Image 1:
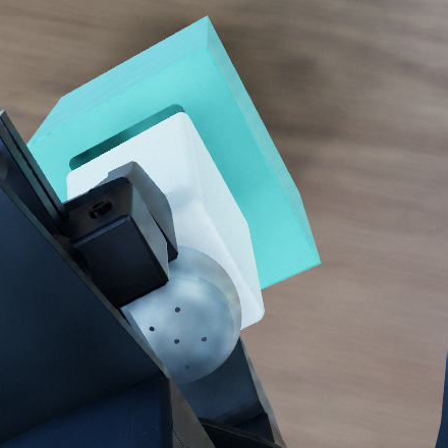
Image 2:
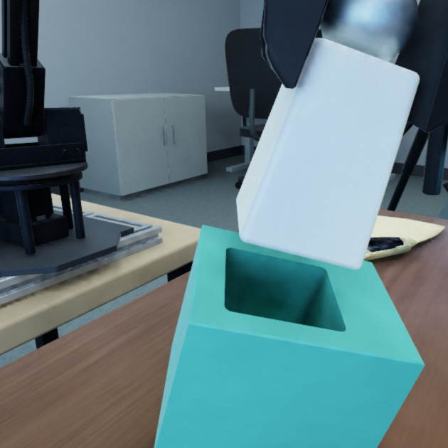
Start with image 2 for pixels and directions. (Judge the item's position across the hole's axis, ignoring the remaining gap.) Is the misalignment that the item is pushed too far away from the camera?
Yes

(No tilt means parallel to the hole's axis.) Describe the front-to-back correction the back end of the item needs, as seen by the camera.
Leaning toward the camera

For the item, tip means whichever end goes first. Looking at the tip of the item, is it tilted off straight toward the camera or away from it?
Toward

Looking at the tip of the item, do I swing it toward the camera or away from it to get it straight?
Away

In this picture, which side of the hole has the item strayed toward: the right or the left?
It has strayed toward the left.

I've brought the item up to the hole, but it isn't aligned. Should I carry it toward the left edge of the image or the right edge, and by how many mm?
The right edge, 2.4 mm

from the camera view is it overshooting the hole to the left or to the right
to the left
